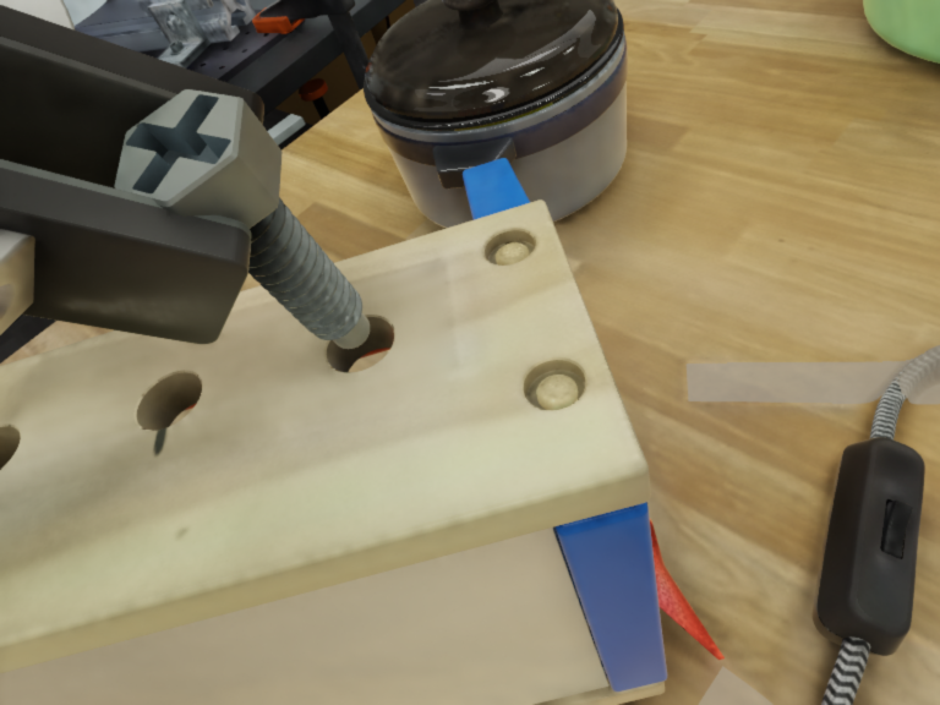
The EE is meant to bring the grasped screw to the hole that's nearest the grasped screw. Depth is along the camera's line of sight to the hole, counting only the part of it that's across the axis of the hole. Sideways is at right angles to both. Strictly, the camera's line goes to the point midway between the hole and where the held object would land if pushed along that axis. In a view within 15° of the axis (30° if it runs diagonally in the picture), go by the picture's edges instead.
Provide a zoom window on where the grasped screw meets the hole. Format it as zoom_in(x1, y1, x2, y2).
zoom_in(180, 170, 480, 470)
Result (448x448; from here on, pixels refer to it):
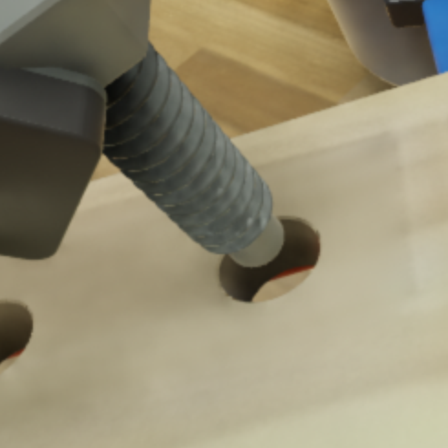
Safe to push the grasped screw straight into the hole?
Not yet. Swing the grasped screw's tail end 8° right and 11° away from the camera, pivoting on its leading end. Then guide it straight in.
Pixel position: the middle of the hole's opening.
(268, 257)
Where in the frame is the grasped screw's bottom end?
(258, 242)
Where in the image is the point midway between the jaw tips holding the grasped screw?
(84, 78)
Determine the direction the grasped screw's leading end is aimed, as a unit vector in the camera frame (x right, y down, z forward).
[0.27, 0.43, 0.86]
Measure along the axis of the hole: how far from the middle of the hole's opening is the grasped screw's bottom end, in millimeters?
4 mm
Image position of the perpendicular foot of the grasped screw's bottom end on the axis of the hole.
(257, 239)
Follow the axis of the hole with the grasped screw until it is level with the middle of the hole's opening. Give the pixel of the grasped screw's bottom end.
(269, 260)
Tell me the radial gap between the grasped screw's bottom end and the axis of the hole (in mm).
1 mm
